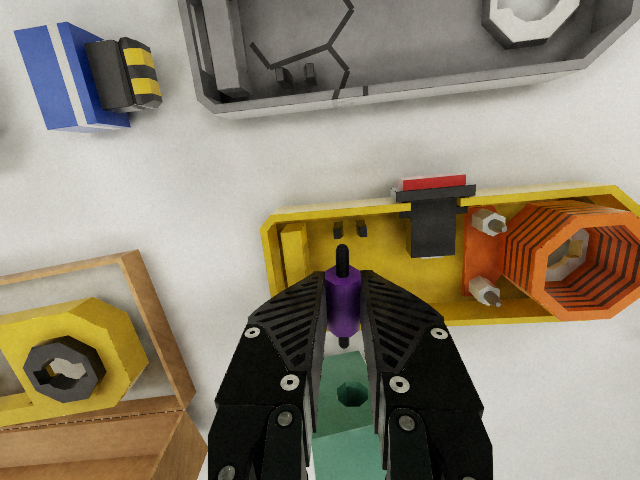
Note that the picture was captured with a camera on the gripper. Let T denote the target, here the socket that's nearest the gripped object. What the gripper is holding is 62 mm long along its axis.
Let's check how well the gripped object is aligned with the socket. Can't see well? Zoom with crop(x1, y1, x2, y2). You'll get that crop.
crop(210, 210, 430, 430)
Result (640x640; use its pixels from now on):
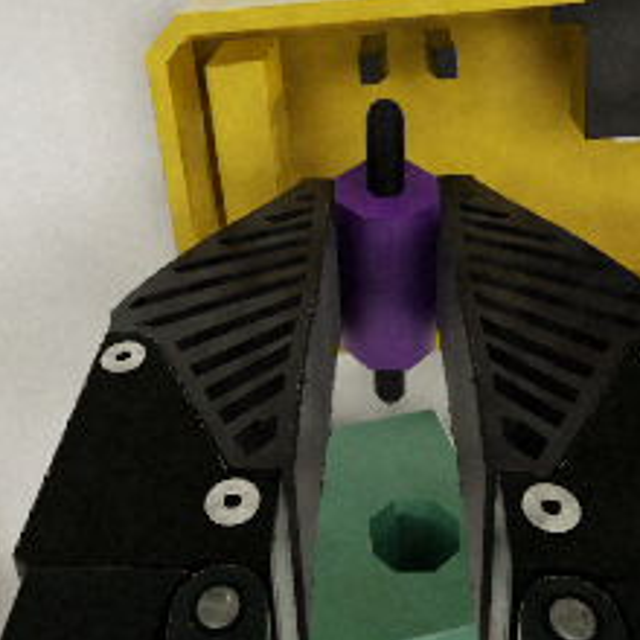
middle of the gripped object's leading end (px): (390, 395)
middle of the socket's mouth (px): (413, 533)
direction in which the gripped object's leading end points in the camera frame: [0.05, 0.88, 0.48]
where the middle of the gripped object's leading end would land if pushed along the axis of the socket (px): (401, 535)
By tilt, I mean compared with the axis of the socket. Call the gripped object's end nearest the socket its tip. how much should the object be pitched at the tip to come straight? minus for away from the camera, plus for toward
+12°
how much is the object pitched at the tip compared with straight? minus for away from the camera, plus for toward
-12°
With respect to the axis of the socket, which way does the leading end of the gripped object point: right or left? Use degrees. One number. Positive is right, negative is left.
-3
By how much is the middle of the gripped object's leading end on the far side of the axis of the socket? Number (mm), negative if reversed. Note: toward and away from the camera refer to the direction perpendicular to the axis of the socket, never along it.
-0.4
